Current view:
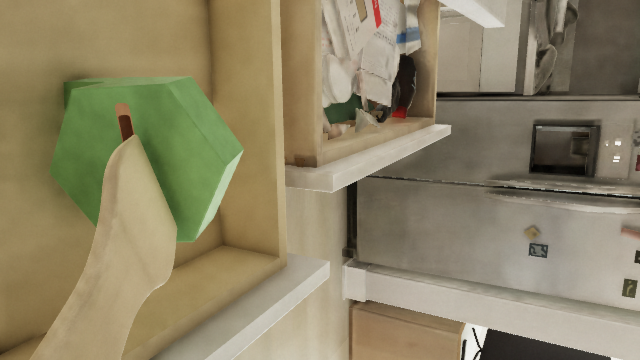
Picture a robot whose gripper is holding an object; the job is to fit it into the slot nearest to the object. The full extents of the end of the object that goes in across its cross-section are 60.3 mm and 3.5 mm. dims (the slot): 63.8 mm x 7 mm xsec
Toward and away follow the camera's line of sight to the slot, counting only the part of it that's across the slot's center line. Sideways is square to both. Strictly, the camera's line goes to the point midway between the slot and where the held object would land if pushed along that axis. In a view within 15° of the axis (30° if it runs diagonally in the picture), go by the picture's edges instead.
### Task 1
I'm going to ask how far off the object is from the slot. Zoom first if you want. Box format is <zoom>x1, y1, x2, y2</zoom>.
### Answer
<zoom>0, 20, 340, 360</zoom>
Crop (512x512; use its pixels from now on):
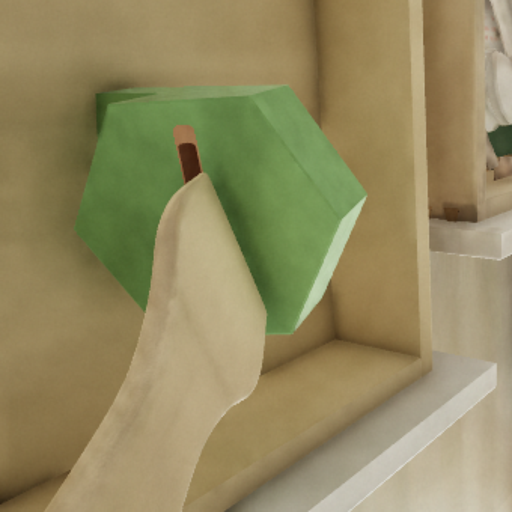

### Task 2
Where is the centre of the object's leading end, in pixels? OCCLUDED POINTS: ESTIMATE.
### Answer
(235, 244)

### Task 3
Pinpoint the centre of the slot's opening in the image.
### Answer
(203, 225)

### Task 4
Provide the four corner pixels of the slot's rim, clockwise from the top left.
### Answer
(177, 143), (194, 142), (227, 300), (211, 301)

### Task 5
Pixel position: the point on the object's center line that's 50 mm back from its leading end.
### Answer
(216, 286)

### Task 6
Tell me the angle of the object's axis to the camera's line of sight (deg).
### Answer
16.3 deg

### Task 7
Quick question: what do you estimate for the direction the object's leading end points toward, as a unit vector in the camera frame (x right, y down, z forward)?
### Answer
[-0.23, -0.25, 0.94]

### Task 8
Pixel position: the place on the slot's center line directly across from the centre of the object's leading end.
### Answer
(197, 228)

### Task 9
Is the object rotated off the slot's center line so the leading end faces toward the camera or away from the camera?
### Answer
away

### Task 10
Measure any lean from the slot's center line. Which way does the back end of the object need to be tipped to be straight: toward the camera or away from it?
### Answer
The back end needs to be tipped away from the camera.

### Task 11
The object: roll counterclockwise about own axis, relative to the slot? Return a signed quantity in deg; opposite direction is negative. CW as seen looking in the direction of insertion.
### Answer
12.1

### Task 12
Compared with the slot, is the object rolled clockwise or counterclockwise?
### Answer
counterclockwise

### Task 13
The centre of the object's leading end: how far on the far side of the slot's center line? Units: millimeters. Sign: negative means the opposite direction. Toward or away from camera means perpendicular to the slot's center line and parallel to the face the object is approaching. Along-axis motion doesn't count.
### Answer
-8
